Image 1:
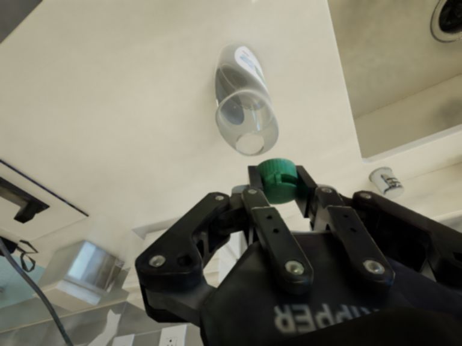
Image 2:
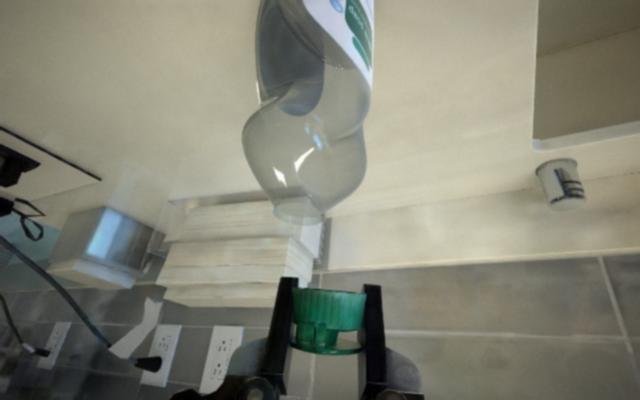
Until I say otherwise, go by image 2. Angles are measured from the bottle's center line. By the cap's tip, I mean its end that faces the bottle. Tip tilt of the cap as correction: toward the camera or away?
As correction, the tip should be tilted 14° away from the camera.
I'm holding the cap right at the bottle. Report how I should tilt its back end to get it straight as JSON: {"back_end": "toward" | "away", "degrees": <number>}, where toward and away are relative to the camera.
{"back_end": "toward", "degrees": 14}
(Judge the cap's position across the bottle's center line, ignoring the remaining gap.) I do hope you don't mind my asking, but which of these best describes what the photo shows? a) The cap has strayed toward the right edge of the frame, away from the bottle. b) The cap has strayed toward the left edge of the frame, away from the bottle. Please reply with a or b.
a
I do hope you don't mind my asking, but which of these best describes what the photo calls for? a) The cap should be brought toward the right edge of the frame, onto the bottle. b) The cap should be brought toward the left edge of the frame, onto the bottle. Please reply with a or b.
b
